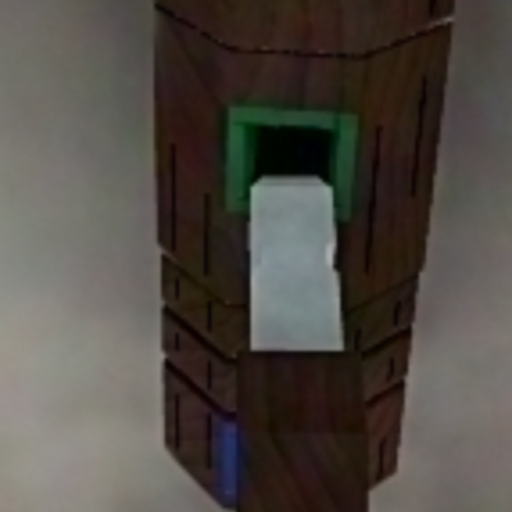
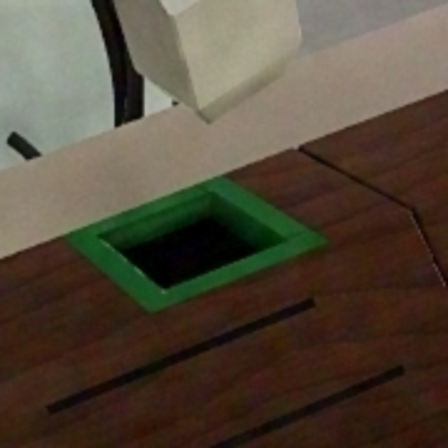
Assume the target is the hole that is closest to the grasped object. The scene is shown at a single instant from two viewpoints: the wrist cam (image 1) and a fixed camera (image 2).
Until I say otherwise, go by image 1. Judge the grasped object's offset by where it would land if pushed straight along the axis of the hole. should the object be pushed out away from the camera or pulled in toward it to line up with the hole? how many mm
pushed out away from the camera, 4.6 mm

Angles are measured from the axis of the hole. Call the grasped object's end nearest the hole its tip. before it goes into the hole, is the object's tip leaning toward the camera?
yes

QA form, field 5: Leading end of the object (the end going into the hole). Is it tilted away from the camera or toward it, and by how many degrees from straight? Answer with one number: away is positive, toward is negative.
-14.4°

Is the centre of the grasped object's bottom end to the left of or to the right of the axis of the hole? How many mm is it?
Right, 0.4 mm

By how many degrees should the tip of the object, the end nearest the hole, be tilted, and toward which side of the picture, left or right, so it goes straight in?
6.2° to the right

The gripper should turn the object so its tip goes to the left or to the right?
So the tip goes to the right.
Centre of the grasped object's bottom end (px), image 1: (289, 194)
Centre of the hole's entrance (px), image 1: (289, 164)
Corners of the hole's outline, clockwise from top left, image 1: (248, 125), (335, 131), (330, 202), (246, 196)
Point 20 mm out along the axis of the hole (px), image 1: (282, 236)
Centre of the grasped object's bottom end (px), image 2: (222, 85)
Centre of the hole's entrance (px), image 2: (188, 238)
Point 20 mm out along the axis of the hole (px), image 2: (175, 54)
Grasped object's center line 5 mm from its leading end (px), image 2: (211, 41)
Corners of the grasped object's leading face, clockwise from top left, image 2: (154, 95), (236, 41), (294, 75), (207, 132)
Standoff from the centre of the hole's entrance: 15.6 mm
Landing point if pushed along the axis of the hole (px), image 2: (227, 226)
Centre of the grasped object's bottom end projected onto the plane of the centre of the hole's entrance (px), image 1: (295, 141)
